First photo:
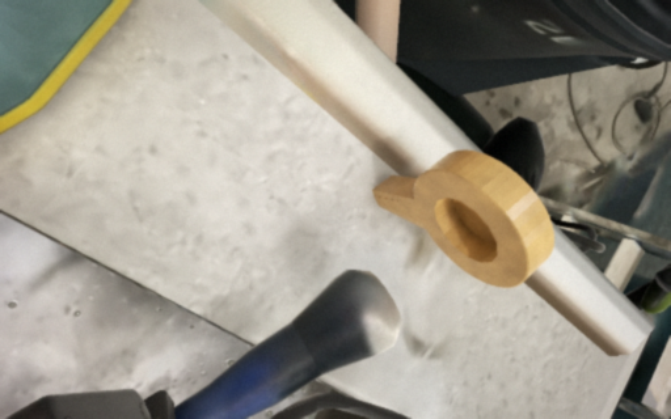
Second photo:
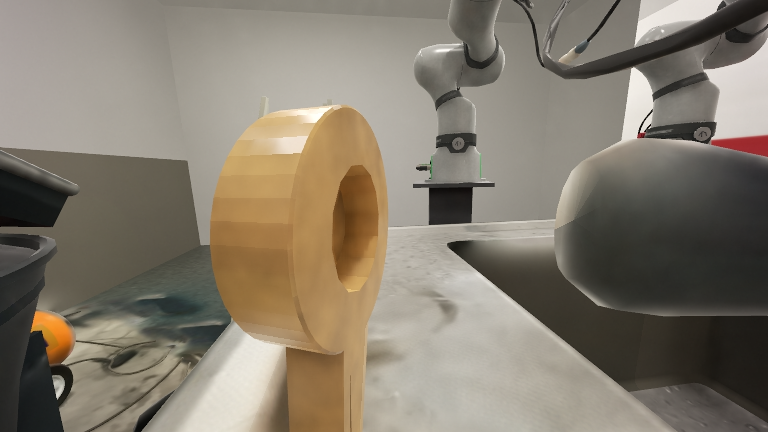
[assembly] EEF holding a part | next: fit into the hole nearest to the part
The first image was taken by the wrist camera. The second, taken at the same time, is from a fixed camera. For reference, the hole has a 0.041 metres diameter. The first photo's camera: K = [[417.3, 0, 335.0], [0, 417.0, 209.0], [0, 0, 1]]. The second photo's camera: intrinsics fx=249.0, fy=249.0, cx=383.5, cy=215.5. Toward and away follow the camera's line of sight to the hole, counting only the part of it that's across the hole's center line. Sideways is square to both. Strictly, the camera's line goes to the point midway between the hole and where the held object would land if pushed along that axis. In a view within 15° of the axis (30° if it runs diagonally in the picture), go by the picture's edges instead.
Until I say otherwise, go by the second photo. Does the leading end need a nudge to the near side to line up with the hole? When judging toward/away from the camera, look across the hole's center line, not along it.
No
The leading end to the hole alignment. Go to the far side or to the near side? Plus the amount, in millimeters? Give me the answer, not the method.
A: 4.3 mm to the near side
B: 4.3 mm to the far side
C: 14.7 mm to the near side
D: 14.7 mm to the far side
B
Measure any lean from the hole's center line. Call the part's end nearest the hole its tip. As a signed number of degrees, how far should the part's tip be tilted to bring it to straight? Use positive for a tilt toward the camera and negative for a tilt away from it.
+4°
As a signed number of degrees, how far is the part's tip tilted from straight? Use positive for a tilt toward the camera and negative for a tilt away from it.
-4°
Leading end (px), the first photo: [382, 298]
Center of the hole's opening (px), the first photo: [464, 230]
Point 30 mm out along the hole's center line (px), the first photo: [422, 265]
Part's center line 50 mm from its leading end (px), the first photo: [287, 358]
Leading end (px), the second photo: [573, 220]
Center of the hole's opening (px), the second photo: [360, 227]
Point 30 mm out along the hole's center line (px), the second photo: [456, 231]
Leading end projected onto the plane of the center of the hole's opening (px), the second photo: [356, 214]
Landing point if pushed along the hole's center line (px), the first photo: [468, 226]
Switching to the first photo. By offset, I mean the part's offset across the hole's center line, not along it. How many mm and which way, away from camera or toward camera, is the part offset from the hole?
5.9 mm toward the camera.
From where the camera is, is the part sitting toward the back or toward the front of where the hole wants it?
front
